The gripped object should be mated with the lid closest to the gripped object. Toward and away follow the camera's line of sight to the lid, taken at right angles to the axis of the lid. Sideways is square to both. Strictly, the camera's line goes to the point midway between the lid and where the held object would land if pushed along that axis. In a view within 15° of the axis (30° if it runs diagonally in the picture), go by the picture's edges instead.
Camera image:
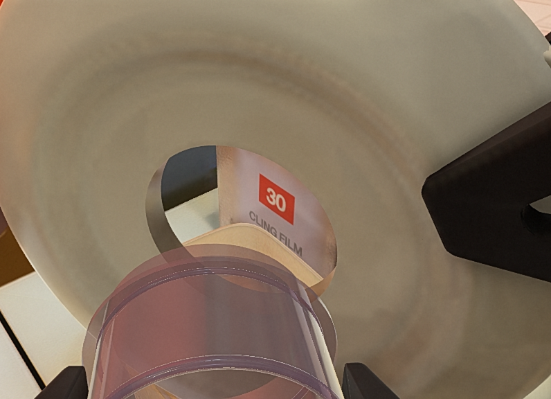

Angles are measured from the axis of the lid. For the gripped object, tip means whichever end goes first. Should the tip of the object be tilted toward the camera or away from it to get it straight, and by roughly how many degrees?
Toward the camera, 15°
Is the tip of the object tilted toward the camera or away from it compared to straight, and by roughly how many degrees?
Away from the camera, 15°
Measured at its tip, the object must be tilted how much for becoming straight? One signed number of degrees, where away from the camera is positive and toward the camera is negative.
-15°
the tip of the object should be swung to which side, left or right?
right
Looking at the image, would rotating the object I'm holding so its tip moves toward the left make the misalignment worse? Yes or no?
Yes
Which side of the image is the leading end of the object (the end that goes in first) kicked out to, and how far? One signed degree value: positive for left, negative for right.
23°
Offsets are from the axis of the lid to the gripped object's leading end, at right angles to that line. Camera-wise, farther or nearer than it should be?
Farther
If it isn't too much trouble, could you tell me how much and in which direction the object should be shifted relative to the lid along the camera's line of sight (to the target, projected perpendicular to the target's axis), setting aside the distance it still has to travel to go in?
2.4 mm toward the camera
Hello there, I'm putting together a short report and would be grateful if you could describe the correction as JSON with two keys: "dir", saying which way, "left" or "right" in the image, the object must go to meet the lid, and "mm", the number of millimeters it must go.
{"dir": "left", "mm": 5.1}
